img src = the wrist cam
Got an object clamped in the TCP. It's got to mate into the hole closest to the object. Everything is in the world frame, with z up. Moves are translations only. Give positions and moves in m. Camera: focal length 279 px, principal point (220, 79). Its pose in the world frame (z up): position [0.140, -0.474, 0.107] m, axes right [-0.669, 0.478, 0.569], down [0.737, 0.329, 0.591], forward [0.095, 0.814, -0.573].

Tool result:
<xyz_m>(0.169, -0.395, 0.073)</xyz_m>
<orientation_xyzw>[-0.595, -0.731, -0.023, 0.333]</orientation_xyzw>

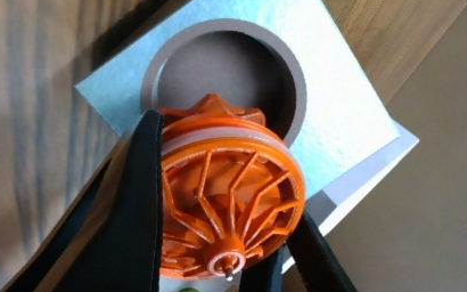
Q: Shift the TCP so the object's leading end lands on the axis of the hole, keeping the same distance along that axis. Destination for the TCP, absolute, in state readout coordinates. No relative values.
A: (0.152, -0.398, 0.070)
